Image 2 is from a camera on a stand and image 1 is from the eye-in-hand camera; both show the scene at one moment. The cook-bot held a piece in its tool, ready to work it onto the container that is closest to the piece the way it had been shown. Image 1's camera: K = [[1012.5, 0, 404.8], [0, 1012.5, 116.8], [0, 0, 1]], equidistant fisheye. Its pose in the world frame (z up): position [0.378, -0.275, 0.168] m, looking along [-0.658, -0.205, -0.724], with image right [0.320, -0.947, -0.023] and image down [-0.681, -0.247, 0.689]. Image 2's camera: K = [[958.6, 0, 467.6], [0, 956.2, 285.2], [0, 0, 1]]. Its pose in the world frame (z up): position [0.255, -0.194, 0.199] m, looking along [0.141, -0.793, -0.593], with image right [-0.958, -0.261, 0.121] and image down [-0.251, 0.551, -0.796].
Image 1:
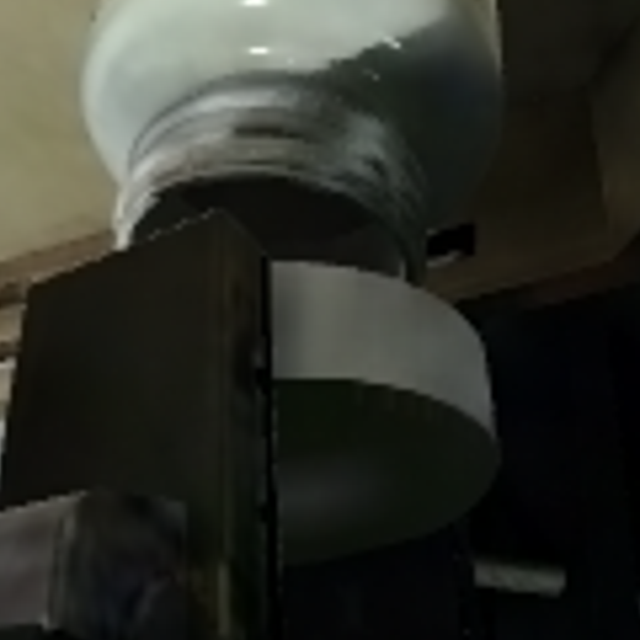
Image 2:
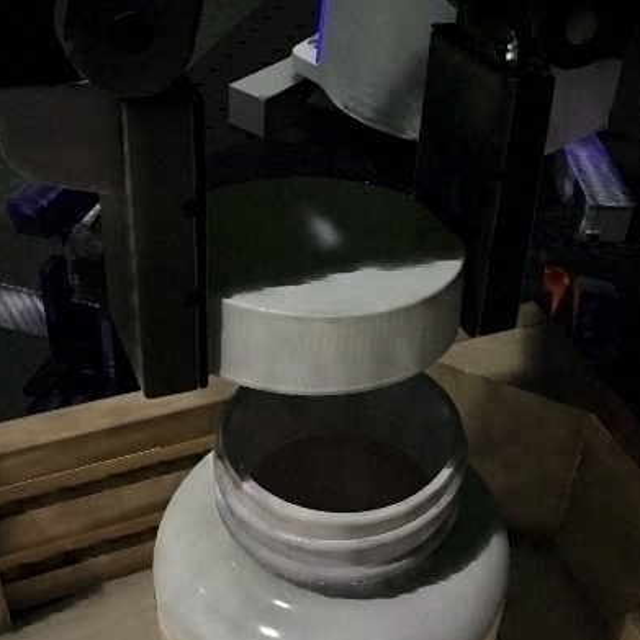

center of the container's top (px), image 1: [265, 274]
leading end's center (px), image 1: [283, 386]
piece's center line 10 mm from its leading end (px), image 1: [287, 476]
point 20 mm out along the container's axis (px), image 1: [244, 429]
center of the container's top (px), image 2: [342, 424]
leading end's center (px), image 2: [313, 309]
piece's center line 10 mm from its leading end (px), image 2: [316, 244]
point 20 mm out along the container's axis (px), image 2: [348, 317]
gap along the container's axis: 18 mm
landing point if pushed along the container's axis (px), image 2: [310, 402]
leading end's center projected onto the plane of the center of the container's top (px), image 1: [299, 248]
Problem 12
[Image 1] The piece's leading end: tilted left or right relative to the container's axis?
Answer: left
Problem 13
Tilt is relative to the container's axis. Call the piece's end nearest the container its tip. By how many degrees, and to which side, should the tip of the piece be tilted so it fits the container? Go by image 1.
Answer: 7° to the right
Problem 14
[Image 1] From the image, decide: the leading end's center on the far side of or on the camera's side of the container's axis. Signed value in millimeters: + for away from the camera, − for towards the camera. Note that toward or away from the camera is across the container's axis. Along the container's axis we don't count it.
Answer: -5
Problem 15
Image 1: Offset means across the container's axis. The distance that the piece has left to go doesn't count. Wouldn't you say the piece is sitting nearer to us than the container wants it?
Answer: Yes
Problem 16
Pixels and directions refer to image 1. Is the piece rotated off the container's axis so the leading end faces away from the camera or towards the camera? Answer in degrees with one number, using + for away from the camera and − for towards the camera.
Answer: 1
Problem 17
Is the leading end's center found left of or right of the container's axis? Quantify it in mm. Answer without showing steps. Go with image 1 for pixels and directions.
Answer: right, 3 mm
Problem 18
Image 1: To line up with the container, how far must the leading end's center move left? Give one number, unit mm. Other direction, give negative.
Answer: 3
